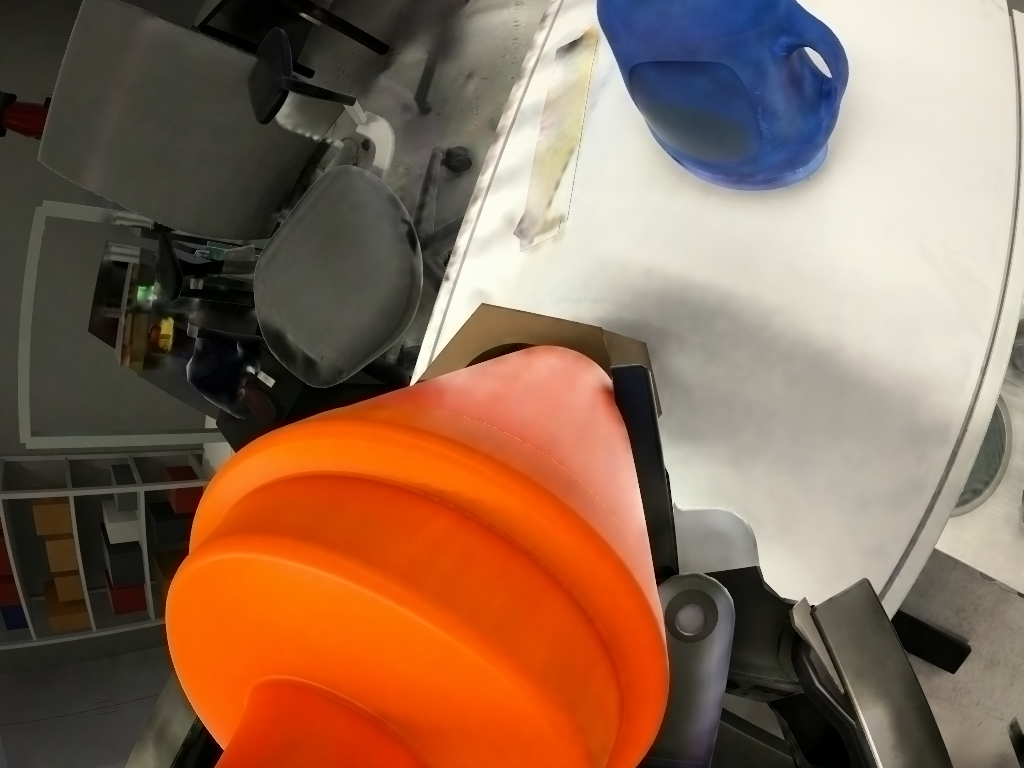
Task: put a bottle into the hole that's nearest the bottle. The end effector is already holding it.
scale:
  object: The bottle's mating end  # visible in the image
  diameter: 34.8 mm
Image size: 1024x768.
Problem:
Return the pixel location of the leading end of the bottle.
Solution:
(548, 420)

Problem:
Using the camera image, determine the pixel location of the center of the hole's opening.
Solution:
(519, 418)

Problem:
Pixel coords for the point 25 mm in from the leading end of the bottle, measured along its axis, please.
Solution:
(532, 447)

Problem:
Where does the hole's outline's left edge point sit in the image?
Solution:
(447, 415)

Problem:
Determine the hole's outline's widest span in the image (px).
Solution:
149

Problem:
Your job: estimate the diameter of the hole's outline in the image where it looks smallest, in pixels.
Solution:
143

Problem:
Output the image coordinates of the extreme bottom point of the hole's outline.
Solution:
(518, 489)

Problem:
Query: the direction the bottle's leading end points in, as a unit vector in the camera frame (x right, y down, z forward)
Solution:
[0.19, -0.12, 0.97]

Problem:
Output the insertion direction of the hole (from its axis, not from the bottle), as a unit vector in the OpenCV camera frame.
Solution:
[0.18, -0.11, 0.98]

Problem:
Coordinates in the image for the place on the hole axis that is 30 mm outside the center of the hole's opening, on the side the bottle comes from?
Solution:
(491, 446)

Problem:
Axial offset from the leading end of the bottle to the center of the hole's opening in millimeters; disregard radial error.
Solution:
Unclear when looking along the axis: roughly 0 to 12 mm. A side view would help.

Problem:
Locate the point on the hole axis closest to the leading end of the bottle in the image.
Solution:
(514, 423)

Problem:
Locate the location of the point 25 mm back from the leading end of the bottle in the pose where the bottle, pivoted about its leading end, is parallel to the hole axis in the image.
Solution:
(533, 445)

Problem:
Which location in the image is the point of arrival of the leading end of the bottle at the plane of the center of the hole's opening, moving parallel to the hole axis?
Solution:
(551, 415)

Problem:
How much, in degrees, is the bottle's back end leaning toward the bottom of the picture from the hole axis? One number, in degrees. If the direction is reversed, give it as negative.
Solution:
+1

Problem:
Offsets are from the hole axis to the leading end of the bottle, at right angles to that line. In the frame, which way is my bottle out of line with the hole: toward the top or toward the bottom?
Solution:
top

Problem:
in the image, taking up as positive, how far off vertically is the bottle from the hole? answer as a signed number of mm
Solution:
+0.9 mm

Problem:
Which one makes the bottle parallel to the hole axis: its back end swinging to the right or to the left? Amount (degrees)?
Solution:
0 degrees
